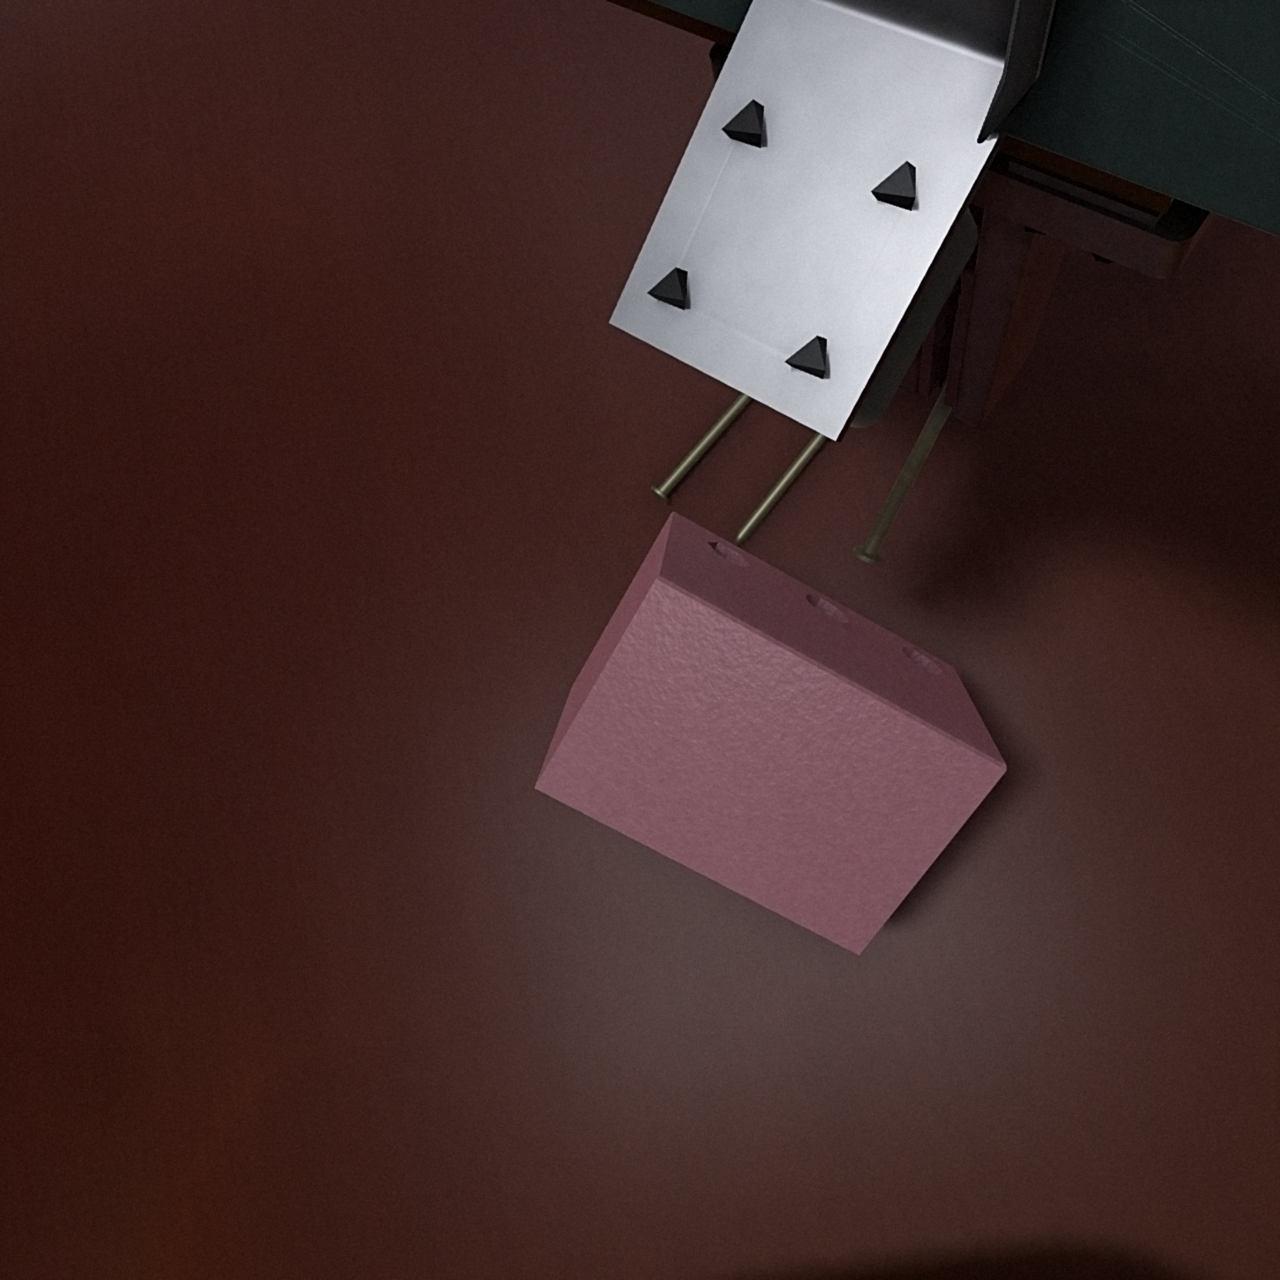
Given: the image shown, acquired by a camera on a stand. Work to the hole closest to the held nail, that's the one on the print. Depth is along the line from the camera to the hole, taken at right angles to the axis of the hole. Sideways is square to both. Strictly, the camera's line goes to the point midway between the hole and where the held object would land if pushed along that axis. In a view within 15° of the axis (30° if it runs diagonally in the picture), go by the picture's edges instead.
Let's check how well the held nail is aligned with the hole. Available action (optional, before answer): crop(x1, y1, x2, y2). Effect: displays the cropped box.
crop(750, 410, 1010, 670)
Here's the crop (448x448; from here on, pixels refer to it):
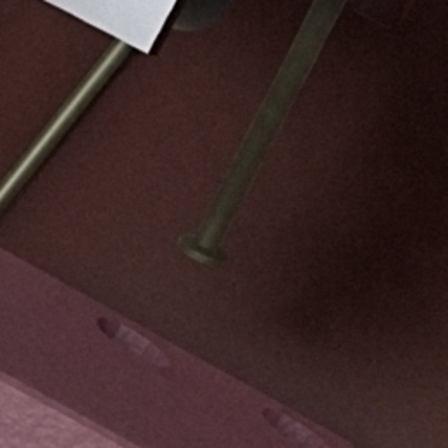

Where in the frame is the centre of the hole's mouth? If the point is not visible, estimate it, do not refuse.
(132, 342)

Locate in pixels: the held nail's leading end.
(201, 253)

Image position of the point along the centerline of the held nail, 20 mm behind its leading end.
(280, 98)

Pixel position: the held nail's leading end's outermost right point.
(224, 264)

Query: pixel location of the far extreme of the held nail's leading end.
(205, 246)

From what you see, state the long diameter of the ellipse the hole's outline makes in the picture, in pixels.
86

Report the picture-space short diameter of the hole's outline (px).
20

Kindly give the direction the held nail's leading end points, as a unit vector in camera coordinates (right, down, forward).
[-0.33, 0.82, 0.47]

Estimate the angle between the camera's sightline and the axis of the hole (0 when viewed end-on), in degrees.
76

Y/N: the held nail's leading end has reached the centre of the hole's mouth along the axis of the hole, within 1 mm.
No

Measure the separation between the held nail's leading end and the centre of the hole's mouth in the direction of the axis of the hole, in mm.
12.3

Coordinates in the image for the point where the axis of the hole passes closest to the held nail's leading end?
(191, 254)

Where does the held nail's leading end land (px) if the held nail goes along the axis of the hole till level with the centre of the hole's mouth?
(143, 339)

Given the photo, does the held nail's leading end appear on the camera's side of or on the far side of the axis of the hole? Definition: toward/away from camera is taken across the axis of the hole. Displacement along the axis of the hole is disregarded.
Far side

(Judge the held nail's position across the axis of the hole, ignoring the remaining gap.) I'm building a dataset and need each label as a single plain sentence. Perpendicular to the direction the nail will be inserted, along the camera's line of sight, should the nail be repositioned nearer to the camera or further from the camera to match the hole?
It should be repositioned nearer to the camera.

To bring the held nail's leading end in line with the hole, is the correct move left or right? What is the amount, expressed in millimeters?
0.9 mm left

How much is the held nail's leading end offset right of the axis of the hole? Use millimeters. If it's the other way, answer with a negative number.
+0.9

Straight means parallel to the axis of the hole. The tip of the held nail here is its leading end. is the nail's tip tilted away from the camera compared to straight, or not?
yes

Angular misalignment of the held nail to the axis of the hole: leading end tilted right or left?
Right
